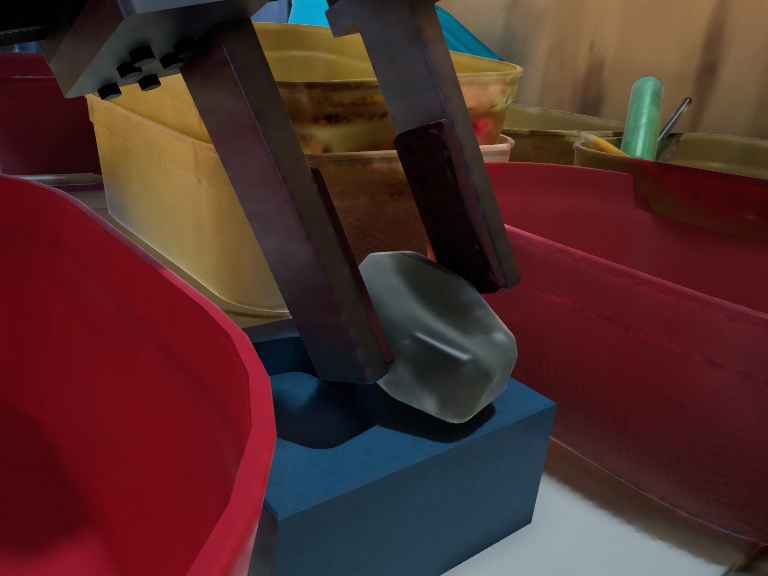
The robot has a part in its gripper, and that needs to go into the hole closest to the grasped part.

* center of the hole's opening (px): [301, 384]
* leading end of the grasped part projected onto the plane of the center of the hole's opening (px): [411, 382]
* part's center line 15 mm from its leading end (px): [433, 303]
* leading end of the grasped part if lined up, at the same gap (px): [302, 359]
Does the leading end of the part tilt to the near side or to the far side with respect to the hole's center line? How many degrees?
far side, 8°
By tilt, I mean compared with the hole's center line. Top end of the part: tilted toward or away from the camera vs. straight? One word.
toward
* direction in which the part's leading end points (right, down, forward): [-0.24, 0.85, 0.47]
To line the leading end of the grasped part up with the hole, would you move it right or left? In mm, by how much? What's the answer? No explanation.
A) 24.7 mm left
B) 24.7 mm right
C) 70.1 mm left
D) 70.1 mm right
A
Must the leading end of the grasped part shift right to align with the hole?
no
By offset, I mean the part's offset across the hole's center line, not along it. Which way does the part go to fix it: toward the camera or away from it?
Toward the camera, 5.1 mm.
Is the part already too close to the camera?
No
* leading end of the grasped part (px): [414, 359]
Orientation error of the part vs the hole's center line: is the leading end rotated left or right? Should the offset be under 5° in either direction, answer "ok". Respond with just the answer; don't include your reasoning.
left
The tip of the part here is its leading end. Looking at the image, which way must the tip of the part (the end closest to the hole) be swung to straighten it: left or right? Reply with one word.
right
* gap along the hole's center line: 6.1 mm
